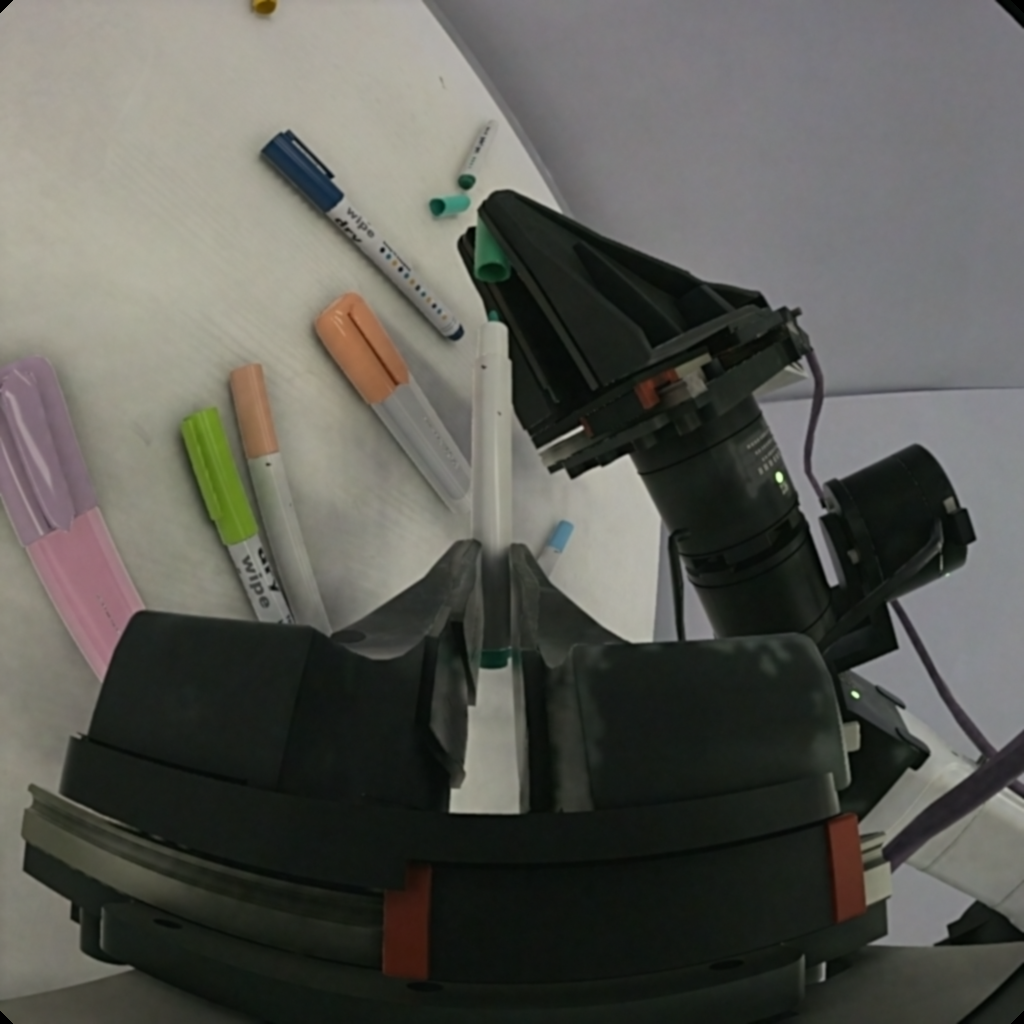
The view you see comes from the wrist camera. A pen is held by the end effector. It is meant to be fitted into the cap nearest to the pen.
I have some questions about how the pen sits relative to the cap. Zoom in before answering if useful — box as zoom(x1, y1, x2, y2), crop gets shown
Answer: zoom(370, 220, 600, 450)
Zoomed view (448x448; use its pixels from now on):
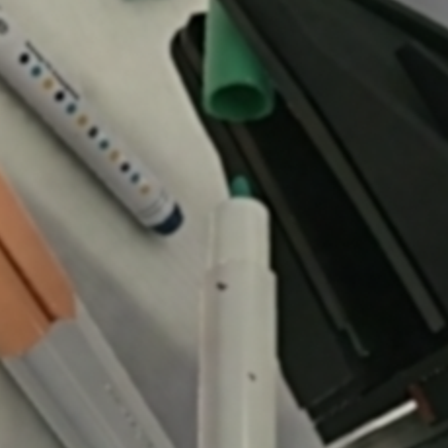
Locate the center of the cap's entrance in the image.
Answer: (238, 101)
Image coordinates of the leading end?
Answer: (239, 177)
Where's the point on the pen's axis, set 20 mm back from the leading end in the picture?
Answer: (238, 284)
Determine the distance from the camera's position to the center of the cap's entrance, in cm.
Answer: 17.2 cm
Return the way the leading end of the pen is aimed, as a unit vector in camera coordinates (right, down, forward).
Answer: [0.00, -0.99, 0.11]
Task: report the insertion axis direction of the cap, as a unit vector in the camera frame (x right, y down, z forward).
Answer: [-0.01, -0.98, 0.20]
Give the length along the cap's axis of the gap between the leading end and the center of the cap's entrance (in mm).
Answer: 14
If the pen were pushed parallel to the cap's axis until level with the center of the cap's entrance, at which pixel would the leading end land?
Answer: (240, 113)
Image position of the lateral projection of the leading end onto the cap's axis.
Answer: (237, 166)
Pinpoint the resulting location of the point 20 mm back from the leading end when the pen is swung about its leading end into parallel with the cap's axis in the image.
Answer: (239, 279)
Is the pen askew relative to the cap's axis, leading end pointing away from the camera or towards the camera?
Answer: Towards
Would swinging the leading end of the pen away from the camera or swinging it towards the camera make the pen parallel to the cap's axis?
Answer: Away
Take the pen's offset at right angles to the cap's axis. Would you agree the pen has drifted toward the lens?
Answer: No
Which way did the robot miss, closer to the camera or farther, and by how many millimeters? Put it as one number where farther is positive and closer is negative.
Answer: +3 mm
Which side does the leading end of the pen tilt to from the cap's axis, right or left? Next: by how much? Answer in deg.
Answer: 0°
